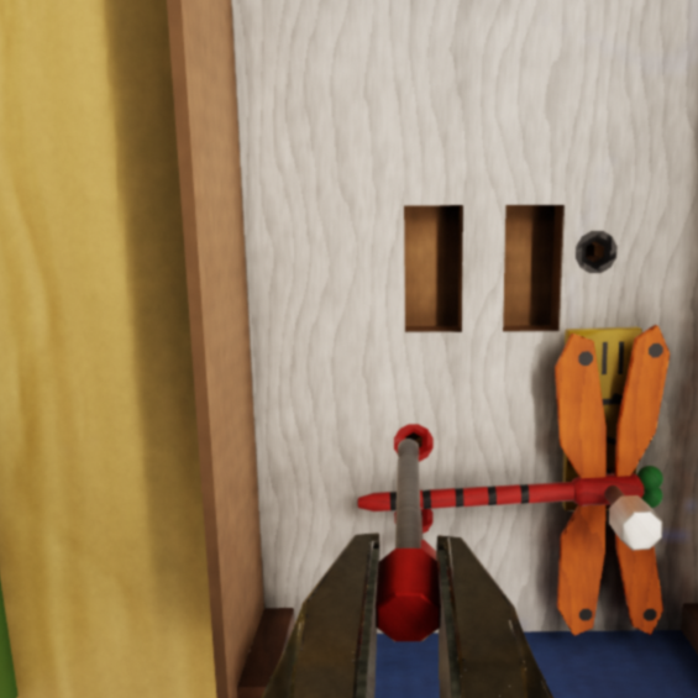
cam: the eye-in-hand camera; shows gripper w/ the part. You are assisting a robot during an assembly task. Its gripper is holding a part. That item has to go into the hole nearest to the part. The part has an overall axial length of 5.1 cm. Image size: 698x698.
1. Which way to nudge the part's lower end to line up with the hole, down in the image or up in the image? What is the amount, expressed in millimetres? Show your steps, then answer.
Leading end at (408, 441), hole at (413, 443)
Gap along the axis ≈ 50.6 mm
Pushed straight in, it lands at (405, 389)
Its miss has a component of 53.4 px up in the image
Scale that way ≈ 3.88 px/mm
Offset = 53.4 / 3.88 = 13.8 mm
Answer: Down, 13.8 mm
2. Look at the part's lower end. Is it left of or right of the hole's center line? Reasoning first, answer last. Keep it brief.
Leading end at (408, 441), hole at (413, 443)
Gap along the axis ≈ 50.6 mm
Pushed straight in, it lands at (405, 389)
Its miss has a component of 7.9 px left
Scale that way ≈ 3.98 px/mm
Offset = 7.9 / 3.98 = 2.0 mm
Answer: Left
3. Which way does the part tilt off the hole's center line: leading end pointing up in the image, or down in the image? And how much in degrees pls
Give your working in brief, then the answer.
Leading end at (408, 441)
50 mm back along its center line: (408, 614)
If it were straight, that would be at (412, 537)
The difference has a component of 82.1 px down in the image
At about 6.82 px/mm, that's 82.1 / 6.82 = 12.0 mm
Its rear end leans asin(12.0 / 50) = 14° that way, so its leading end points up in the image
Answer: Up, 14°
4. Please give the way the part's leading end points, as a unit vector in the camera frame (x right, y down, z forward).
[0.00, -0.48, 0.88]
